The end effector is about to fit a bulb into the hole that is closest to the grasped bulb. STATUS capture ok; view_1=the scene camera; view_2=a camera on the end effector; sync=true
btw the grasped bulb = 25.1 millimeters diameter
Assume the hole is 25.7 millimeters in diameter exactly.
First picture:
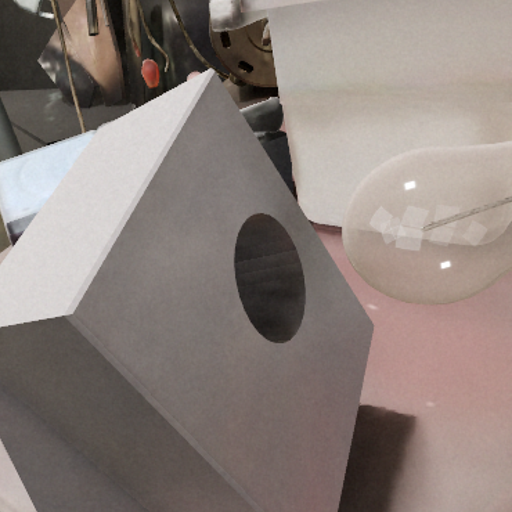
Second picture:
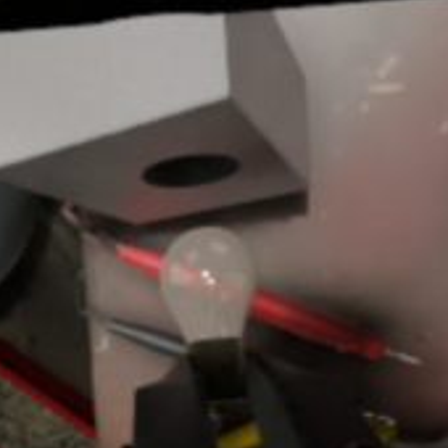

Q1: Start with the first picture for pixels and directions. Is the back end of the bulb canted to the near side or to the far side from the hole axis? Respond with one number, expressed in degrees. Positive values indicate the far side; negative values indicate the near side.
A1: -2

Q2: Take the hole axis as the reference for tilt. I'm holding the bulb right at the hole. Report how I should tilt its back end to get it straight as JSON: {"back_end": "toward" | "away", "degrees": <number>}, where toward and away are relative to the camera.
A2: {"back_end": "away", "degrees": 2}

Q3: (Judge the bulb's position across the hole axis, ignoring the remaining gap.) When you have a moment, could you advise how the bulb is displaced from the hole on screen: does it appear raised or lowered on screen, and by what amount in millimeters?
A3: Raised, 2 mm

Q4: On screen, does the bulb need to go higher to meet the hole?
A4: No

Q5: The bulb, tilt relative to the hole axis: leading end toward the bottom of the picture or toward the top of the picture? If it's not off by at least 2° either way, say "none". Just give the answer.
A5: down

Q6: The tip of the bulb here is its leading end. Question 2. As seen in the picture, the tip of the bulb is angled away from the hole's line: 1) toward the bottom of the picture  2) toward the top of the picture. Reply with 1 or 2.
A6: 1

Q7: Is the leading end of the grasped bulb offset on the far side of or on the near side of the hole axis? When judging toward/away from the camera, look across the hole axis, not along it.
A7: far side

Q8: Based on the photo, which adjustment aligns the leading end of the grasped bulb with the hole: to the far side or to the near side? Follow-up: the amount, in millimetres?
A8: near side, 2 mm
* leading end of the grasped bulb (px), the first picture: (352, 252)
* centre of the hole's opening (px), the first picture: (272, 277)
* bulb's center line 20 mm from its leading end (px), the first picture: (481, 209)
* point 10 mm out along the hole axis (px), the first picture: (322, 268)
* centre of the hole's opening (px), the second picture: (190, 172)
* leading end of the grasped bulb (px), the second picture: (204, 229)
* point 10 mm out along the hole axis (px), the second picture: (193, 212)
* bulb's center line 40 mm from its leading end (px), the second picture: (218, 383)
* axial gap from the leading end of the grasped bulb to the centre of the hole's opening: 15 mm
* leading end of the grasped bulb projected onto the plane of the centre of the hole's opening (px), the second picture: (199, 169)
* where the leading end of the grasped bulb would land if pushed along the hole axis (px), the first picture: (275, 267)

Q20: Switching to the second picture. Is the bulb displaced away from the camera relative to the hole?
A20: No

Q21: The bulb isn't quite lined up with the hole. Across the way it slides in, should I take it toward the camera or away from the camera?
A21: away
